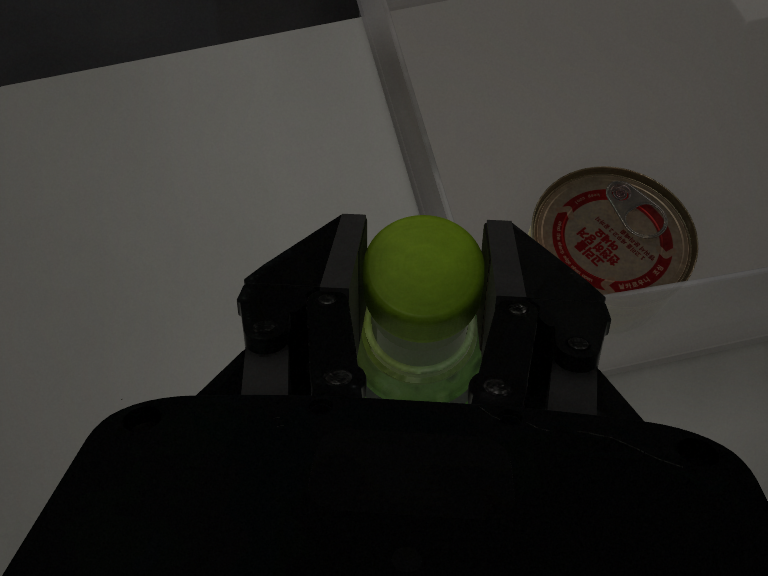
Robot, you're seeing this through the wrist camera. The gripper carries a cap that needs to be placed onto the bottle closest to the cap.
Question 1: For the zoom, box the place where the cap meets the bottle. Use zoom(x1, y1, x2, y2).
zoom(310, 210, 520, 420)
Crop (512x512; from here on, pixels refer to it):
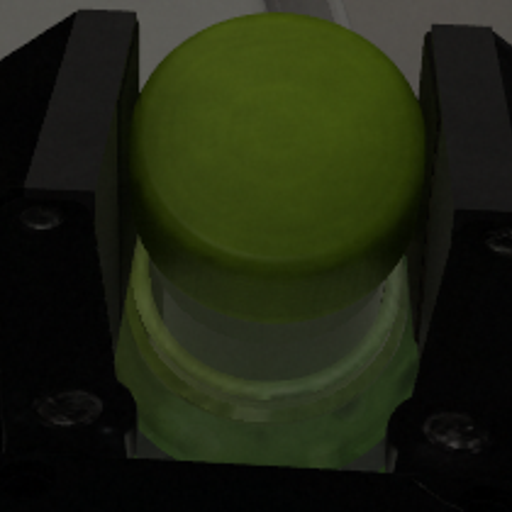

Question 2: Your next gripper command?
Move the cap 3.5 mm to the near side. Then slide it straight on.

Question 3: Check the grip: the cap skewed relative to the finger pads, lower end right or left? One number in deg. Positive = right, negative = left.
0

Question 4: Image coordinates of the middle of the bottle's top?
(270, 229)

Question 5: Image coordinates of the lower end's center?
(274, 189)

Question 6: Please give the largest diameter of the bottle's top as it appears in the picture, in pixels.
248

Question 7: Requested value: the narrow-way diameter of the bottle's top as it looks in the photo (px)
224

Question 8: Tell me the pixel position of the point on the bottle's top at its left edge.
(146, 219)

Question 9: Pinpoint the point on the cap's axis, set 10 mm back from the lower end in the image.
(277, 144)

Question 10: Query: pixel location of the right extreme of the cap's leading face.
(420, 199)

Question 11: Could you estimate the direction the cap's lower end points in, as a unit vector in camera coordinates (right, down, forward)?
[0.03, 0.43, 0.90]

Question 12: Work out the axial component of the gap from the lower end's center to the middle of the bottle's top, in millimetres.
2.3

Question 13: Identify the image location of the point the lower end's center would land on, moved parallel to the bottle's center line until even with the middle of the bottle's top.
(273, 199)
